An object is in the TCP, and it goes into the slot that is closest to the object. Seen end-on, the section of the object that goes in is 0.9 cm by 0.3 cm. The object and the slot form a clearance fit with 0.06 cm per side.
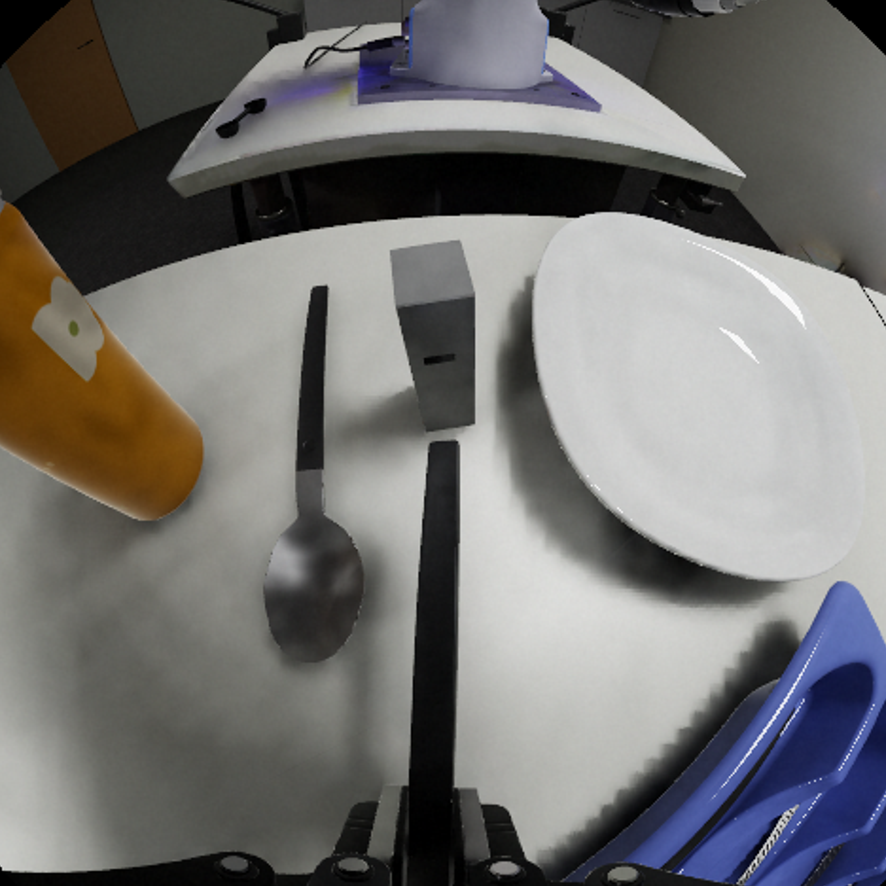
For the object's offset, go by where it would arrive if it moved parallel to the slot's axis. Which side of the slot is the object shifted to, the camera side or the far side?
The camera side, 6.4 mm.
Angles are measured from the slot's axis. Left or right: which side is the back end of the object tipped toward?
Left
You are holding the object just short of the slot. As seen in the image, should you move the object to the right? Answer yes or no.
Yes
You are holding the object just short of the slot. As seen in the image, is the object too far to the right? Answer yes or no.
No
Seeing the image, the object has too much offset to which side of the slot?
The left
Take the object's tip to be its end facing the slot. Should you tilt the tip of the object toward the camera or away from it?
toward
